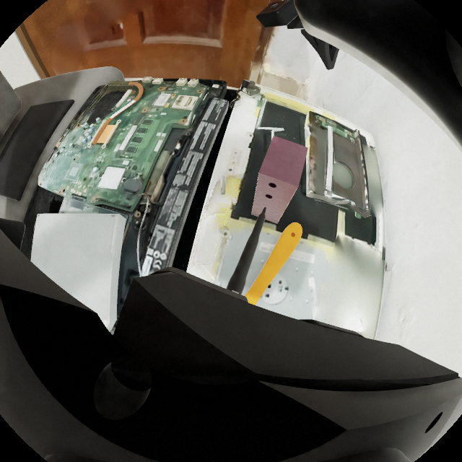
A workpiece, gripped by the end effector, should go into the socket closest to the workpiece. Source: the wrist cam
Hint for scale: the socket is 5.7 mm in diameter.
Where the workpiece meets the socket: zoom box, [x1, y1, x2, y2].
[230, 150, 330, 250]
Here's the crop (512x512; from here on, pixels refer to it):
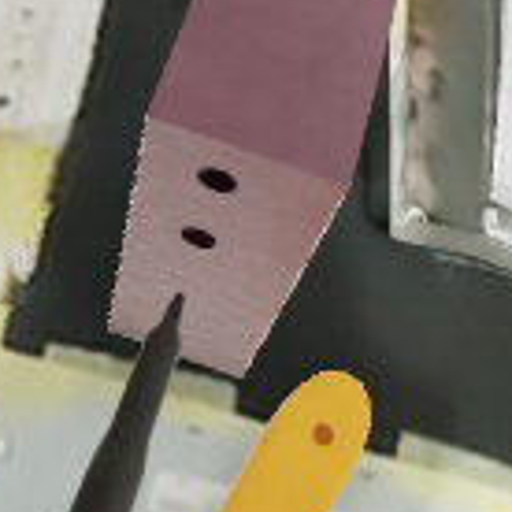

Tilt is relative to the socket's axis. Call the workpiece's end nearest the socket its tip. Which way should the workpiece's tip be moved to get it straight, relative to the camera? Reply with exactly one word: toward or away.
toward

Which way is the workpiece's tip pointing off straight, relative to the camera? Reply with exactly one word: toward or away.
away

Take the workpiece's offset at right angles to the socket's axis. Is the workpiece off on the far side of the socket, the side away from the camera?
No
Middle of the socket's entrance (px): (217, 180)
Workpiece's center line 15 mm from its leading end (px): (142, 399)
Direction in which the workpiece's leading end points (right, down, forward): [0.36, -0.87, 0.34]
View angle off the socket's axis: 58°
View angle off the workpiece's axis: 61°
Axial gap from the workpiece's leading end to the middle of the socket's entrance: 20.2 mm
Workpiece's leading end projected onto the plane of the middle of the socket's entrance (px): (225, 167)
